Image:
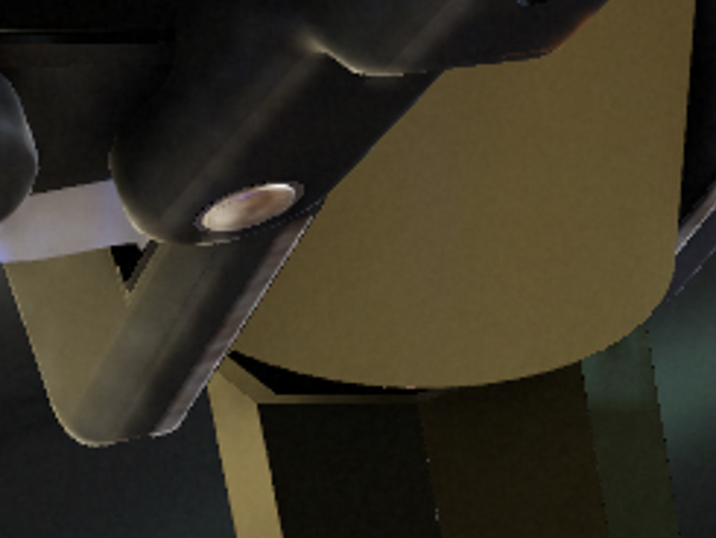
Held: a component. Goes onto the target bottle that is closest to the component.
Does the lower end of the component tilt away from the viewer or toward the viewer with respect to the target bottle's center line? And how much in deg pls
Away, 14.2°
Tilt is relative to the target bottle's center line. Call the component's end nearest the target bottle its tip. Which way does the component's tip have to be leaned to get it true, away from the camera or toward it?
Toward
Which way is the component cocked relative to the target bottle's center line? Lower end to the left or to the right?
Left
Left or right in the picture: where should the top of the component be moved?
Left
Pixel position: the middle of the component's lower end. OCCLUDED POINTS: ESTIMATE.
[410, 250]
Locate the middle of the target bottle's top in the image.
[422, 325]
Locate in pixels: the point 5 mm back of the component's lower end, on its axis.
[412, 178]
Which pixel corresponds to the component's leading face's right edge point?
[672, 244]
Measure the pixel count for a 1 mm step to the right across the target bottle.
16.7
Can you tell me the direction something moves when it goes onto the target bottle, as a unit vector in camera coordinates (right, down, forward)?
[0.12, 0.94, 0.33]
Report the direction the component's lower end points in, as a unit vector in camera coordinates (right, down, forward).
[-0.11, 0.85, 0.51]
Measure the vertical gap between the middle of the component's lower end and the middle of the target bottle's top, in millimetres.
5 mm
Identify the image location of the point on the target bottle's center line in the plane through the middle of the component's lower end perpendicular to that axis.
[410, 254]
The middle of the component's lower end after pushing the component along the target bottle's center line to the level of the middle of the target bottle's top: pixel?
[422, 321]
